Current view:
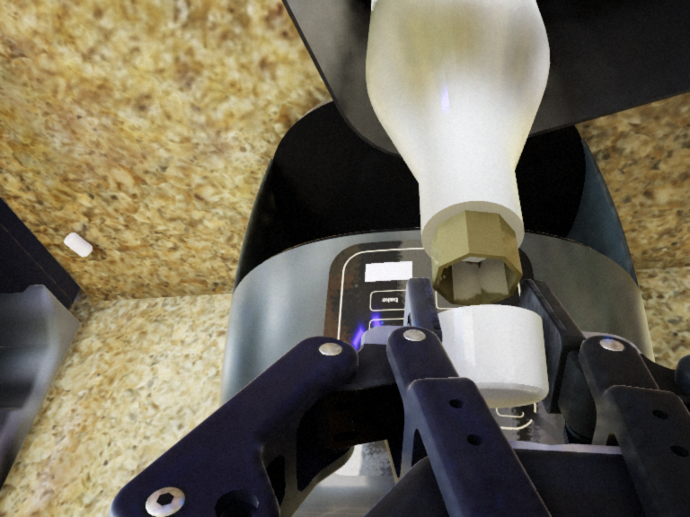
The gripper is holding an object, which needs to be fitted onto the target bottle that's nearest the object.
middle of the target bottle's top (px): [476, 281]
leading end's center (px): [482, 324]
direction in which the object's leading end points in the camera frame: [0.04, -0.90, 0.43]
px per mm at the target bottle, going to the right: 3.6
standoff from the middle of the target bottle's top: 0.013 m
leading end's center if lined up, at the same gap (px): [480, 319]
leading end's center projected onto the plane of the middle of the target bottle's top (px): [478, 287]

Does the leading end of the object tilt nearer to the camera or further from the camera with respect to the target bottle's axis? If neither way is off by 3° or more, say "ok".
nearer

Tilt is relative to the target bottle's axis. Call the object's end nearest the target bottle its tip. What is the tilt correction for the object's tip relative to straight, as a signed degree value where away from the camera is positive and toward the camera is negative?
+15.4°

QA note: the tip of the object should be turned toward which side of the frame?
Left

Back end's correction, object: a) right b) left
a

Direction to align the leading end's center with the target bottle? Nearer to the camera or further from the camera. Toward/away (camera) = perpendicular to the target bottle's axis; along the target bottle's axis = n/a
nearer

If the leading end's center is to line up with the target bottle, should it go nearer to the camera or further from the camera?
nearer
